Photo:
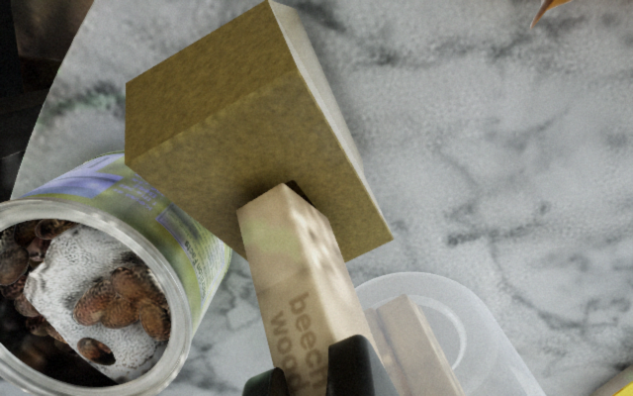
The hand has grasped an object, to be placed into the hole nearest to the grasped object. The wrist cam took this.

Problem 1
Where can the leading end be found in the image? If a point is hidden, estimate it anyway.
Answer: (284, 213)
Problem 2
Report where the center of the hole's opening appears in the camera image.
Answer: (287, 219)
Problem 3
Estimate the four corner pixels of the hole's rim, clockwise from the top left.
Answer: (235, 209), (293, 179), (332, 229), (283, 253)
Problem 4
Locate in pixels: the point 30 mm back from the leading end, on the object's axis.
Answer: (318, 320)
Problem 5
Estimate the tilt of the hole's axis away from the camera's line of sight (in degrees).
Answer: 53 degrees
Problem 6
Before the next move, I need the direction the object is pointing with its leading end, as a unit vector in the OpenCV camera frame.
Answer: [-0.29, -0.79, 0.54]
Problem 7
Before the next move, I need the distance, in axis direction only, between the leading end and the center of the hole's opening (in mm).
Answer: 3.0 mm
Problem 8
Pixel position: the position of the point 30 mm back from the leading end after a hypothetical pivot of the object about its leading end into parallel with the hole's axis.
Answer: (314, 316)
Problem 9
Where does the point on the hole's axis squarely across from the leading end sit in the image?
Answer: (290, 228)
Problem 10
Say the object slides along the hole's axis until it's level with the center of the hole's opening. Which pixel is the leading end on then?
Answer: (282, 205)
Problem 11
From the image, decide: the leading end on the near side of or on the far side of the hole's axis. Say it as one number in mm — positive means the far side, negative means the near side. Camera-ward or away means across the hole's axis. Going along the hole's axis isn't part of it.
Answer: -7.0
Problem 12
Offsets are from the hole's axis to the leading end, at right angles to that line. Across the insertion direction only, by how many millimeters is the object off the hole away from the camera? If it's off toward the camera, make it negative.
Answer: -7.0 mm
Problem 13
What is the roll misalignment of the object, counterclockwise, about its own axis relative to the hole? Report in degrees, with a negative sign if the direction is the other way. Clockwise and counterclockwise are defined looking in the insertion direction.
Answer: +7
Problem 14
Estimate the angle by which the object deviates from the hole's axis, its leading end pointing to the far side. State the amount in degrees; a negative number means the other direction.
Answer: -6
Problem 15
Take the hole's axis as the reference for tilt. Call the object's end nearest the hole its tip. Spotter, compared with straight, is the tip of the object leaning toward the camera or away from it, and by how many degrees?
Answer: Toward the camera, 6°
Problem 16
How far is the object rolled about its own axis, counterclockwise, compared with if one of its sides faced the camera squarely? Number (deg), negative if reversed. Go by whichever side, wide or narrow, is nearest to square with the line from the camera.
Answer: +23
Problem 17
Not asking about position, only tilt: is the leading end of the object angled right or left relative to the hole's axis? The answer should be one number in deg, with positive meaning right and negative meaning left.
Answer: -1
